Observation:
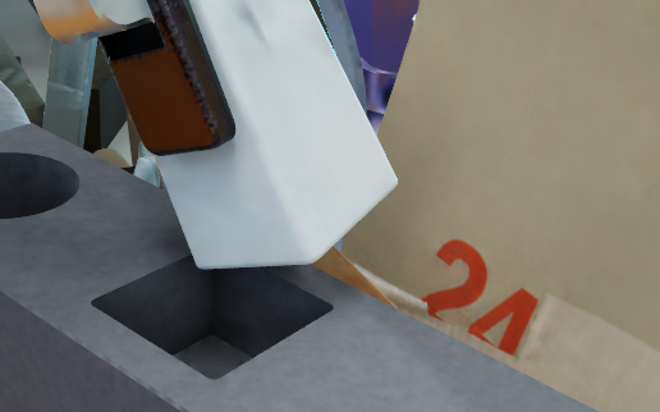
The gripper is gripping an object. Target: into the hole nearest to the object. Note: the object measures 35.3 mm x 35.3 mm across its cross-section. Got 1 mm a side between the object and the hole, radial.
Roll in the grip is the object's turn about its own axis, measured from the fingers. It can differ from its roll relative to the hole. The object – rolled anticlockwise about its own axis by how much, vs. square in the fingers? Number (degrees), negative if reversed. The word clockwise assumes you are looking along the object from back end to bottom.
0.0

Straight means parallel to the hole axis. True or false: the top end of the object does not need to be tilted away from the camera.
True

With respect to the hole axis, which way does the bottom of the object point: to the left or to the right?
right

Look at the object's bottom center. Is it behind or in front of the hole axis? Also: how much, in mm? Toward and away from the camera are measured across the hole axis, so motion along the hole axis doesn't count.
behind, 14.9 mm

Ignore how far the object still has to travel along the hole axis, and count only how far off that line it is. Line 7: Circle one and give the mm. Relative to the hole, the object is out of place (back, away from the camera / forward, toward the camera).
Back, away from the camera, 14.9 mm

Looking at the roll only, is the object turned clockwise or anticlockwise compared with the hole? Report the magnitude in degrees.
anticlockwise, 4.6°

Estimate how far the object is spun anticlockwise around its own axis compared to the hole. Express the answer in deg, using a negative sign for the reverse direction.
+4.6

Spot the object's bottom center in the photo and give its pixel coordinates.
[299, 227]

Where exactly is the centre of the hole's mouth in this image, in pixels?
[214, 304]

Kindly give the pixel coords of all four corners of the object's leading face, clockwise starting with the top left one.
[196, 271], [287, 196], [402, 183], [314, 266]

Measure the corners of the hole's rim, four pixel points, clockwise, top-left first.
[87, 302], [215, 243], [336, 307], [213, 381]

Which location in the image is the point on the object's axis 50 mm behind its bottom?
[205, 13]

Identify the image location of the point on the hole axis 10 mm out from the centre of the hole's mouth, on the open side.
[216, 264]

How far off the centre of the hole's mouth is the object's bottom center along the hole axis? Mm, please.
12.0 mm

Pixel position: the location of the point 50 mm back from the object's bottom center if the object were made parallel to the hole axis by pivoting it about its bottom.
[318, 4]

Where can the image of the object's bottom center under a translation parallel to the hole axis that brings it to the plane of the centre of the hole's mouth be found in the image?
[295, 273]

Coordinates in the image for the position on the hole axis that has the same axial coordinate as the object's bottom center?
[216, 256]

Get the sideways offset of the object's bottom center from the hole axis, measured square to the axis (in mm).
22.8 mm
